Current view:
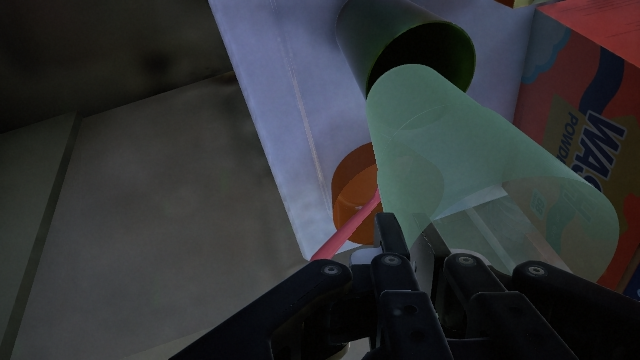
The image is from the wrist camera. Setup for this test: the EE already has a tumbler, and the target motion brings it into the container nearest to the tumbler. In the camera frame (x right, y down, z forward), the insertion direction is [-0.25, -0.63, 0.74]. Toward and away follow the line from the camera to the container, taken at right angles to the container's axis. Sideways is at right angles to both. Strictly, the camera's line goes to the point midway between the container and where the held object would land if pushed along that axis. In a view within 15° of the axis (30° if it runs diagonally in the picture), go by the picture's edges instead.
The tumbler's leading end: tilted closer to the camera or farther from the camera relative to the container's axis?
farther

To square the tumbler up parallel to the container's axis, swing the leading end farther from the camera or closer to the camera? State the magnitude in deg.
11.6° closer

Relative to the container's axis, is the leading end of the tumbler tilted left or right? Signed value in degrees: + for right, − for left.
2.6

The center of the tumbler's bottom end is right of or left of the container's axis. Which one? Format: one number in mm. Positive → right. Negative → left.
-16.8
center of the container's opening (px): (421, 79)
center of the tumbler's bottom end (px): (405, 103)
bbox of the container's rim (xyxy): [367, 22, 474, 128]
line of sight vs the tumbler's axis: 28.3°
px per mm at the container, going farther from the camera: 1.2
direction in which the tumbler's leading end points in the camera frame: [-0.08, -0.55, 0.83]
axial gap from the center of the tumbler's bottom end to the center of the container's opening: 12.0 mm
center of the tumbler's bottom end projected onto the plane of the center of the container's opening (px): (398, 94)
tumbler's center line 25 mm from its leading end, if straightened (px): (422, 124)
